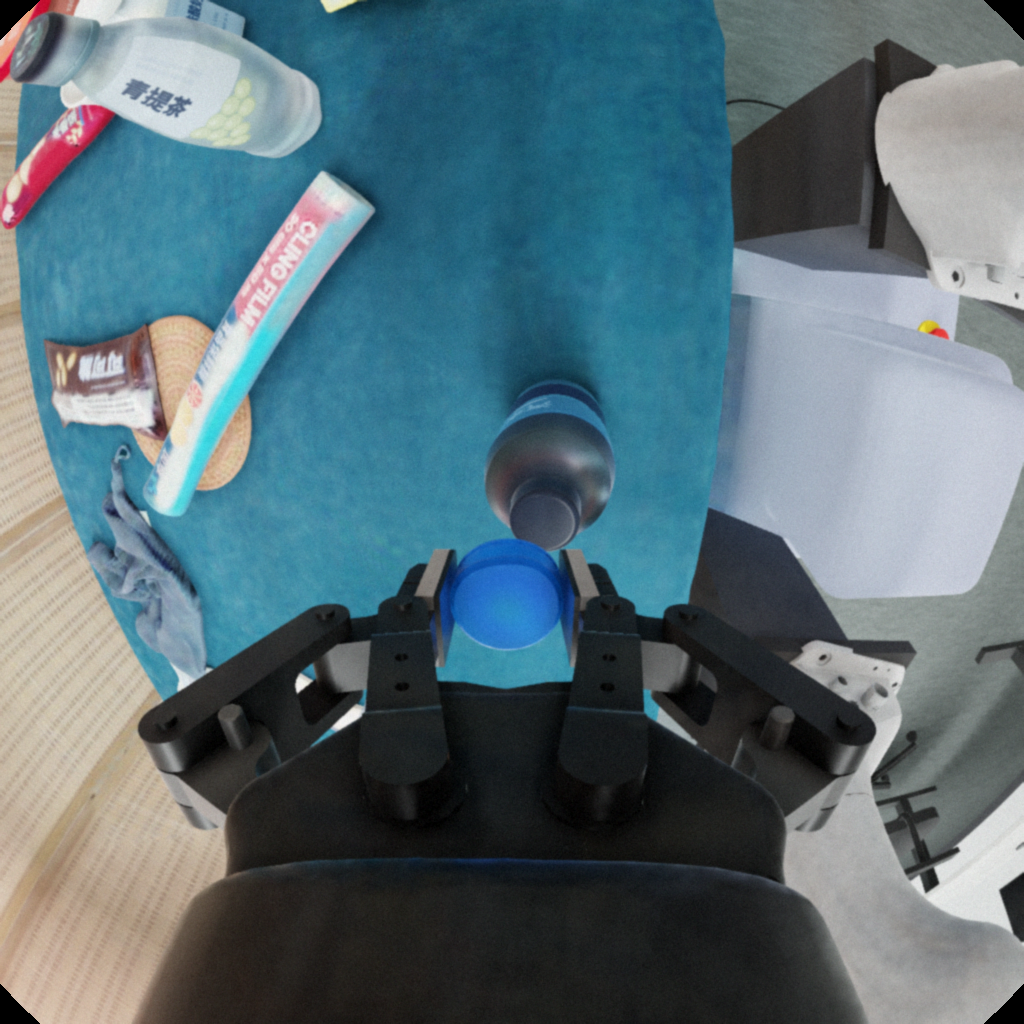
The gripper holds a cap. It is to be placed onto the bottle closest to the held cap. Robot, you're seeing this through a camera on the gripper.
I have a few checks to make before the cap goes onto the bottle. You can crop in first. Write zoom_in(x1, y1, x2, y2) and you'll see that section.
zoom_in(410, 460, 660, 710)
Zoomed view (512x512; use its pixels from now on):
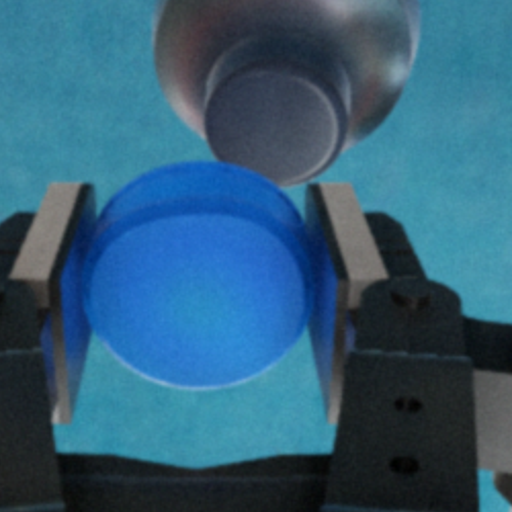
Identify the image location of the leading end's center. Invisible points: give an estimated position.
(199, 255)
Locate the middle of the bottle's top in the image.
(274, 130)
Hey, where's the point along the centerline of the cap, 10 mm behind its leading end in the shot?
(199, 285)
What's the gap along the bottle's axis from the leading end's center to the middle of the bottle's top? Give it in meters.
0.0389 m
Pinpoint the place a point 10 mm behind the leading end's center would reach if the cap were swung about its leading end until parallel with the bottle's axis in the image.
(191, 294)
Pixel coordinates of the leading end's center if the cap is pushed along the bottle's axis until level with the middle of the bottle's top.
(223, 135)
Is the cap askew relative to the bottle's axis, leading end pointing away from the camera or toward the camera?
away
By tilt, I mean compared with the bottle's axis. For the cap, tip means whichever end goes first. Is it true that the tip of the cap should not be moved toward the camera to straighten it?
No
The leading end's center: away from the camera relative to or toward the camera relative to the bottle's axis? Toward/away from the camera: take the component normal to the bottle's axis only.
away
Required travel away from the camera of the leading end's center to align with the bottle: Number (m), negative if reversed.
-0.0027
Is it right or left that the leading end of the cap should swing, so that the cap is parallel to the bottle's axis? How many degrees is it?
5.7° right
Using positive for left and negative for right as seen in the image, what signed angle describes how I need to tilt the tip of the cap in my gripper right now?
-5.7°
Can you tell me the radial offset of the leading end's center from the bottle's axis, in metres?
0.0099
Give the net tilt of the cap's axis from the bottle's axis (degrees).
11.7
